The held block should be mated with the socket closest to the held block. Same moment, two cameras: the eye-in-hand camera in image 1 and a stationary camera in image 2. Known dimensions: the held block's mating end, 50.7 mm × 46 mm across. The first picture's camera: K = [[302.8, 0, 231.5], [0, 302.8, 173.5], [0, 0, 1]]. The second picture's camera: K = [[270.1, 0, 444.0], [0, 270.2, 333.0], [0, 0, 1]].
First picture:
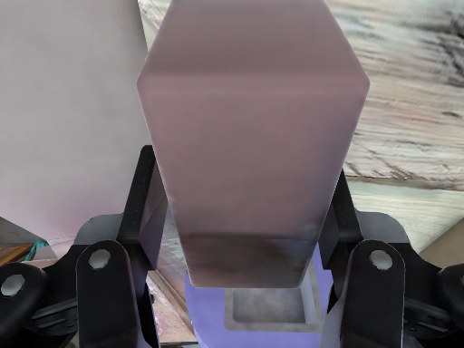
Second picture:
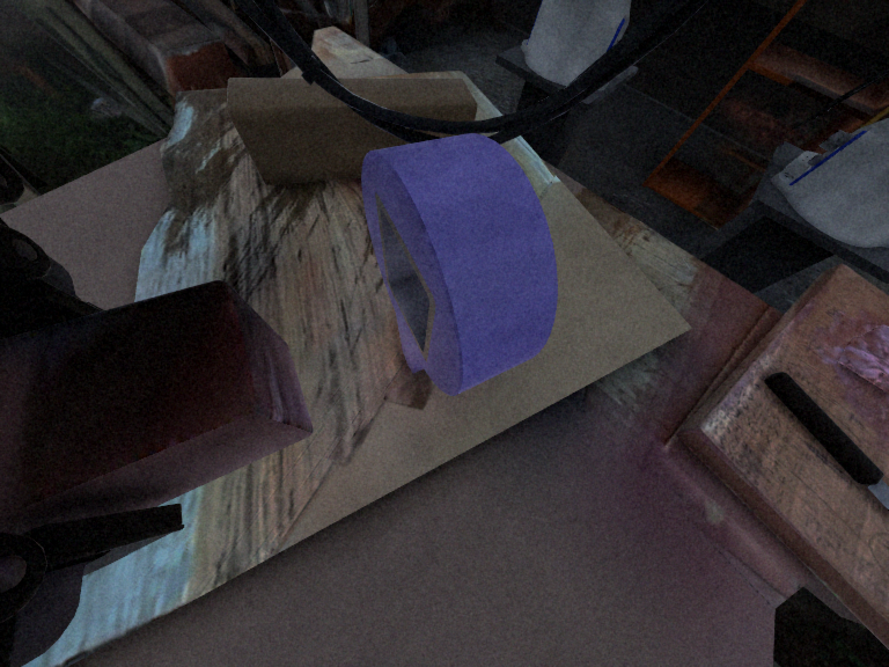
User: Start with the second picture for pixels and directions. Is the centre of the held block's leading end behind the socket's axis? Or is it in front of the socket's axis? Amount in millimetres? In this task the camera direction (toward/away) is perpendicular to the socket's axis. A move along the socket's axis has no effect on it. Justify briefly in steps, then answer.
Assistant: The second picture: leading end at (277, 366), socket at (404, 288)
The first picture: leading end at (244, 237), socket at (270, 277)
Let g be the gap along the axis, d the offset away from the second picture's camera, and s the offset downward in the second picture
s ≈ 12.2 mm
In the second picture it looks 51.6 mm out along the axis: 0.98 g + 0.2 d - 0.01 s = 51.6
In the first picture it looks 14.6 mm out along the axis: 0.43 g + 0.87 d + 0.23 s = 14.6
Solving: g = 55.6 mm, d = -13.9 mm
=> In front, 13.9 mm
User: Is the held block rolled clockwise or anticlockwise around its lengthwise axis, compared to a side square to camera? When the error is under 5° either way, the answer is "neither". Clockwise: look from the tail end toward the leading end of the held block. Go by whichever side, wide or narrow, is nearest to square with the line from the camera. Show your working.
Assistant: Across its leading end, its midline runs from (264, 315) to (294, 425)
Square to the camera, that would run from (252, 307) to (302, 422)
So it's rolled about 27° anticlockwise
=> Anticlockwise
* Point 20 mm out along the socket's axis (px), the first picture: (274, 262)
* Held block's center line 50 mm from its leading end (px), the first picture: (248, 161)
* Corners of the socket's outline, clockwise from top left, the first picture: (232, 240), (303, 240), (317, 323), (231, 322)
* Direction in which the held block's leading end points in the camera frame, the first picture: [0.01, 0.68, 0.73]
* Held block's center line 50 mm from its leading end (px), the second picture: (102, 431)
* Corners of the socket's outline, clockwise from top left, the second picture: (379, 205), (430, 299), (423, 353), (388, 282)
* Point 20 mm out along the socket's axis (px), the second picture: (361, 303)
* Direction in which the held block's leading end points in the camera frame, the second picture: [0.89, -0.36, 0.29]
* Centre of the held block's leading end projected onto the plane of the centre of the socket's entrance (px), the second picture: (420, 313)
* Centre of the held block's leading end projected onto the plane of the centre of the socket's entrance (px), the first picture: (242, 287)
